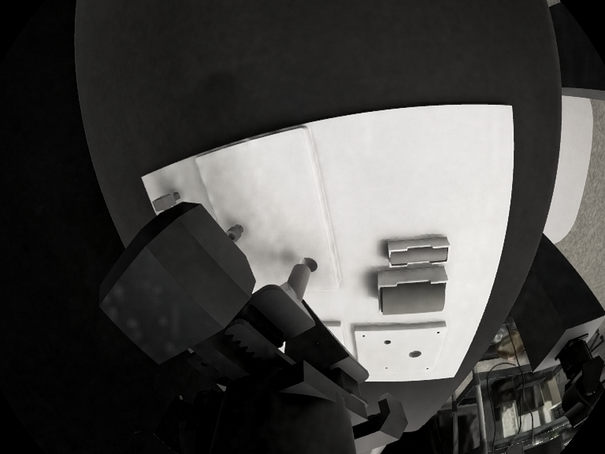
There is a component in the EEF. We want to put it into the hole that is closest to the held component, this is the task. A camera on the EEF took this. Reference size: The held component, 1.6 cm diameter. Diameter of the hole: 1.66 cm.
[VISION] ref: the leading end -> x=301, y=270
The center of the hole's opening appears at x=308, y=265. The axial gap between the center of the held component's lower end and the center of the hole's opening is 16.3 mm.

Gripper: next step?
Move the component 3.3 mm right and 5.0 mm to the far side. Then slide it straight in.
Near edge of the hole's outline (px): x=311, y=258
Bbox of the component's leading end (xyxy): [292, 263, 311, 277]
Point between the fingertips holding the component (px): x=292, y=294
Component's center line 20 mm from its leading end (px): x=295, y=286
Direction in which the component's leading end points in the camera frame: [0.24, -0.48, 0.85]
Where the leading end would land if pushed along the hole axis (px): x=306, y=259
